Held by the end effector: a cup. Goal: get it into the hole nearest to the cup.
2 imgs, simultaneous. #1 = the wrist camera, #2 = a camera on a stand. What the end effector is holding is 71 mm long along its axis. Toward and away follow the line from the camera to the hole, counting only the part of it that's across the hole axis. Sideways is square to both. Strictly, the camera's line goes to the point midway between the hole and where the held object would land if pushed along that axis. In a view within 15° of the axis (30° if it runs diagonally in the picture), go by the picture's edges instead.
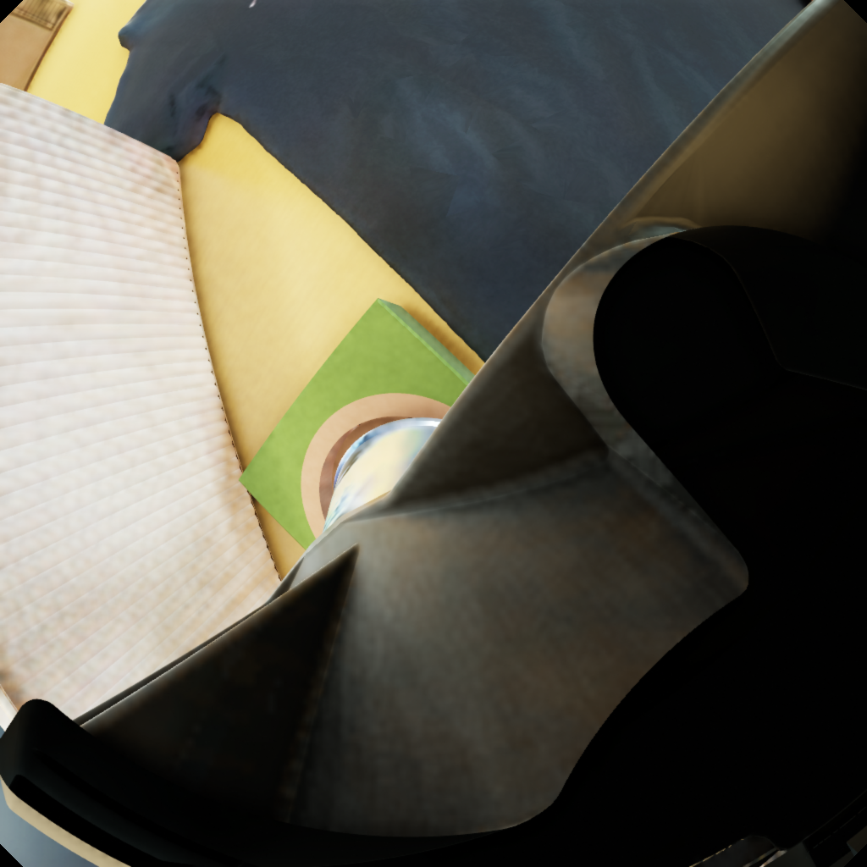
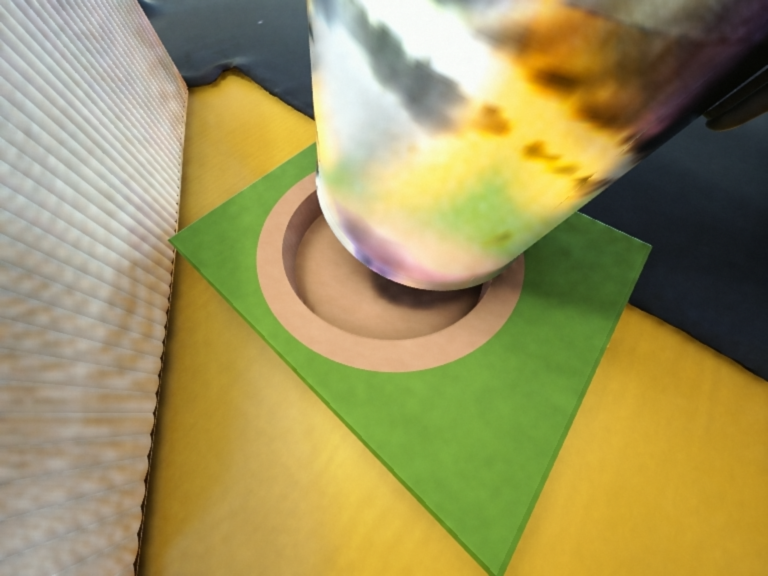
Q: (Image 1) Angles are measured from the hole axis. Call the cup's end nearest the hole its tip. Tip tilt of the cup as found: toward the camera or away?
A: As found, the tip is tilted 9° toward the camera.
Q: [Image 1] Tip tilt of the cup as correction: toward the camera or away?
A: As correction, the tip should be tilted 9° away from the camera.
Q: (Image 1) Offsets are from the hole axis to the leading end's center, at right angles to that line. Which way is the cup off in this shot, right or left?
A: It's off to the right.
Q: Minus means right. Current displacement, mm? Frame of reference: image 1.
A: -8 mm
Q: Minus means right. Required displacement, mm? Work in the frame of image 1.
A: 8 mm
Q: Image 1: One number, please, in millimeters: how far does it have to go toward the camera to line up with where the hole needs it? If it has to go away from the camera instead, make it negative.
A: -13 mm
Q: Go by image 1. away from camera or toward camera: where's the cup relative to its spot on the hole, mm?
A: toward camera, 13 mm
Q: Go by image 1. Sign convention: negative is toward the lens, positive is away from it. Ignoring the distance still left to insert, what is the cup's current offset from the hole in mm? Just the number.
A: -13
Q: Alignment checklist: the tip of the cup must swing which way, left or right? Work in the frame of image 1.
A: right
